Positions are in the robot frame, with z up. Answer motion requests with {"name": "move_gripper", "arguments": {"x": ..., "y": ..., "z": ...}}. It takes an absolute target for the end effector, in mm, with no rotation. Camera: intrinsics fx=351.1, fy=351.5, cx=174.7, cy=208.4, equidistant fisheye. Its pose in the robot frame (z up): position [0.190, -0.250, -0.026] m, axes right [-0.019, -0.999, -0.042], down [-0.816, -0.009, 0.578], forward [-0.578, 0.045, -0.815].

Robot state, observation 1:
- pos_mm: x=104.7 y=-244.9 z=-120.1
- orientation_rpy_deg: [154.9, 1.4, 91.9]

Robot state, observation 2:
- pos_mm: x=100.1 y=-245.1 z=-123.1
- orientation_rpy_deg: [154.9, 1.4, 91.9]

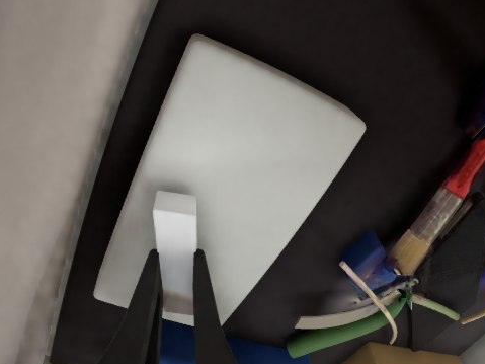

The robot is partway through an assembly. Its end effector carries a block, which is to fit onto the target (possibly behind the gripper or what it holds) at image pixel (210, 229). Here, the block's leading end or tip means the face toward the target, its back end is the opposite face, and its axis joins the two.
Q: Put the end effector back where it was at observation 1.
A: {"name": "move_gripper", "arguments": {"x": 104.7, "y": -244.9, "z": -120.1}}

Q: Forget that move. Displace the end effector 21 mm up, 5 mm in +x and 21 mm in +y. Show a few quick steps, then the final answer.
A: Now at x=100.1 y=-245.1 z=-123.1
Move by x=5.0 y=21.0 z=21.0
x: 100.1 + 5.0 = 105.1
y: -245.1 + 21.0 = -224.1
z: -123.1 + 21.0 = -102.1
Final answer: {"name": "move_gripper", "arguments": {"x": 105.1, "y": -224.1, "z": -102.1}}
